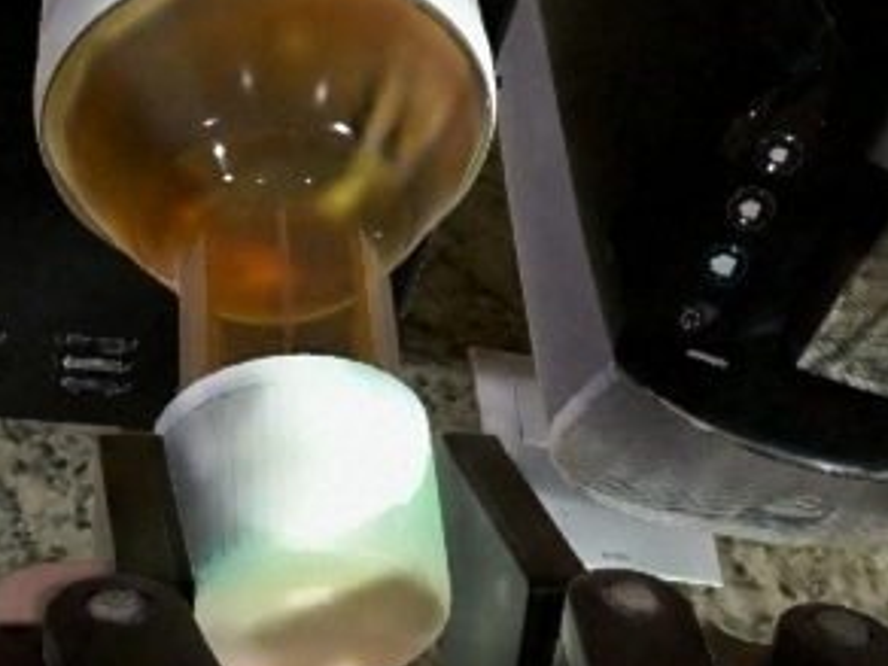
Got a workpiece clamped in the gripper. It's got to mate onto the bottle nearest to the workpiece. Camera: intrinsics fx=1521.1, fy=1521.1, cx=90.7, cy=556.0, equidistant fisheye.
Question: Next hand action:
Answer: Move the workpiece 1 mm to the right and 4 mm further from the camera. Then guide it straight on.
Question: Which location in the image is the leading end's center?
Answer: (289, 440)
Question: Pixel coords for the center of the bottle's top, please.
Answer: (292, 410)
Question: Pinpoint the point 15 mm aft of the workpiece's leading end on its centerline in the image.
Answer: (296, 551)
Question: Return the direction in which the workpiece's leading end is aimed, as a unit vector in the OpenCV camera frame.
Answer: [0.02, -0.84, 0.54]
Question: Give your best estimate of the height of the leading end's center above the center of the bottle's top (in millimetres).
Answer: 8
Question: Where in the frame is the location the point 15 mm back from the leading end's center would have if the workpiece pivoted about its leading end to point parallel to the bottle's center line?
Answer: (297, 550)
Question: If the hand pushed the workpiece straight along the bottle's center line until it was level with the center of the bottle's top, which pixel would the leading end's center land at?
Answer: (286, 387)
